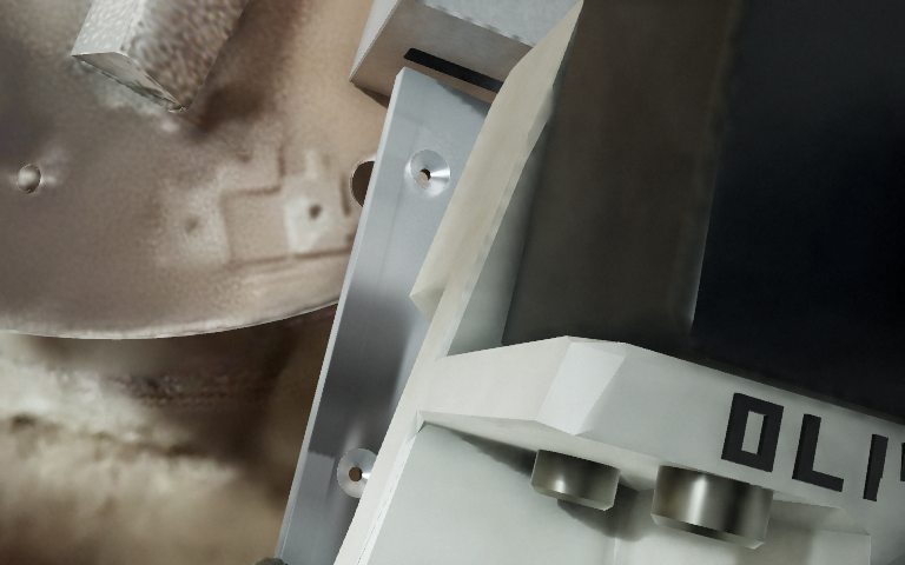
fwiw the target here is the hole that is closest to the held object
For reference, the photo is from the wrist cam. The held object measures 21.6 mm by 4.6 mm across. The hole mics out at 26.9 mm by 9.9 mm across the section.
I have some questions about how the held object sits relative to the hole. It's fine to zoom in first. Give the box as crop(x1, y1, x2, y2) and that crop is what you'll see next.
crop(210, 0, 670, 460)
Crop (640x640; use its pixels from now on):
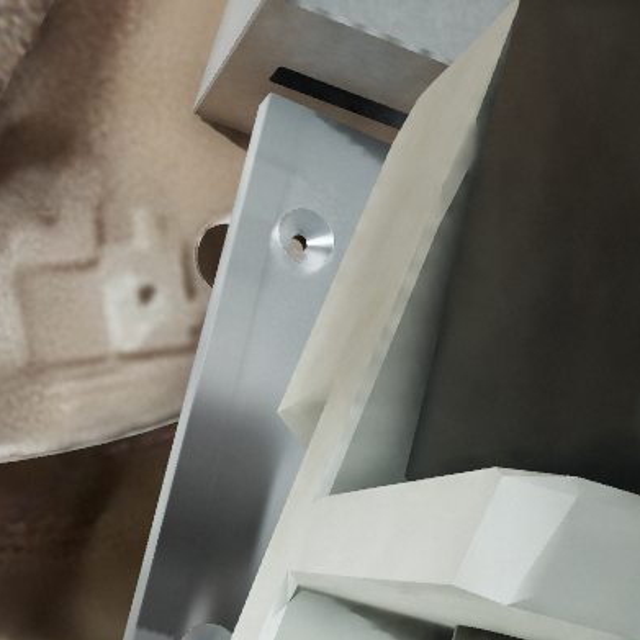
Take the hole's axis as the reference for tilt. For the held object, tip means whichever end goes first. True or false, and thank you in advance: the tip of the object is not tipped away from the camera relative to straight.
False
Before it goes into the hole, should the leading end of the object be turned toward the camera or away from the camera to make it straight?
toward
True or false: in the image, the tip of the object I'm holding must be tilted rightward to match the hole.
True
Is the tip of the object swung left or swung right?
It's swung left.
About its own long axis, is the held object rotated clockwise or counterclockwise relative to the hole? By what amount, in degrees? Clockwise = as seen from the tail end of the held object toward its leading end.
7.1 deg clockwise
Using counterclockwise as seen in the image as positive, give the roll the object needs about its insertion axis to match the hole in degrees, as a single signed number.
7.1
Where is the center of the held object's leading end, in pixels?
(327, 124)
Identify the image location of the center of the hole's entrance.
(354, 103)
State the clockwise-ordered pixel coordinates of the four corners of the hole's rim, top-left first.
(279, 65), (443, 127), (423, 139), (267, 80)
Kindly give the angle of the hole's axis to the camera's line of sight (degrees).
74.2
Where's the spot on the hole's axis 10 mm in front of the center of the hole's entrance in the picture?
(335, 164)
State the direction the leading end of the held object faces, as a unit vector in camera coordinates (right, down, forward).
[0.19, -0.91, 0.36]
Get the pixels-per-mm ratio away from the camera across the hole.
1.8
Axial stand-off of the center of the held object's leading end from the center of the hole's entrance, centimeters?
0.45 cm
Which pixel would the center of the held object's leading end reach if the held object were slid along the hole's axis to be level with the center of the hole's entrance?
(335, 97)
